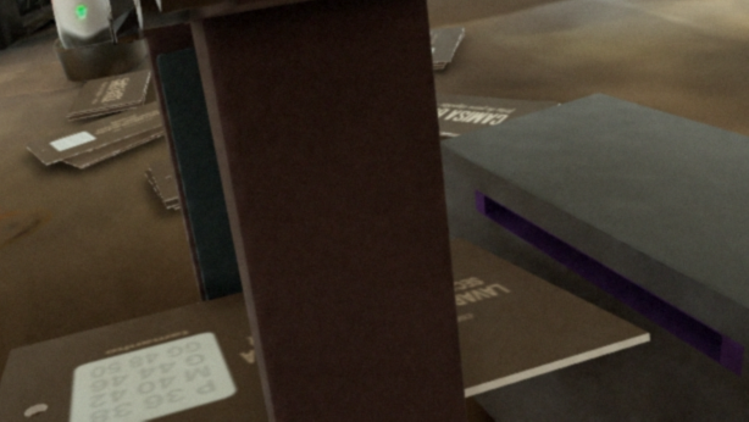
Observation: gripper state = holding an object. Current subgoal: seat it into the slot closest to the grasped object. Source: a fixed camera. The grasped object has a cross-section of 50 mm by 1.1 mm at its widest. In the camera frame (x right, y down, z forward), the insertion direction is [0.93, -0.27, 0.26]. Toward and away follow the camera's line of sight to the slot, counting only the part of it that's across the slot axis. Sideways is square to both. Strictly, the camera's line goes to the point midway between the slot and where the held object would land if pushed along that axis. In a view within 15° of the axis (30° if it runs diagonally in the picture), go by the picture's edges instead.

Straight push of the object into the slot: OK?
Not yet. Swing the object's tail end 4.7° down in the image, pivoting on its leading end. Roll it 10.7° clockwise, as seen from its tail end. Then push it straight in.

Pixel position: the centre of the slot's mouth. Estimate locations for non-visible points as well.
(578, 262)

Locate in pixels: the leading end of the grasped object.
(534, 278)

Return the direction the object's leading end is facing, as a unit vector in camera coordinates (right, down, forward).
[0.96, -0.20, 0.22]

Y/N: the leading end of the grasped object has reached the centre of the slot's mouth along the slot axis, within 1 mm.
no

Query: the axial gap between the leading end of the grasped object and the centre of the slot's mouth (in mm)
8.9 mm

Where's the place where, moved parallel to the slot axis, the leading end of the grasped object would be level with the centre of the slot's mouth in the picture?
(578, 261)

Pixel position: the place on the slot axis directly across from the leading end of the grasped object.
(535, 278)
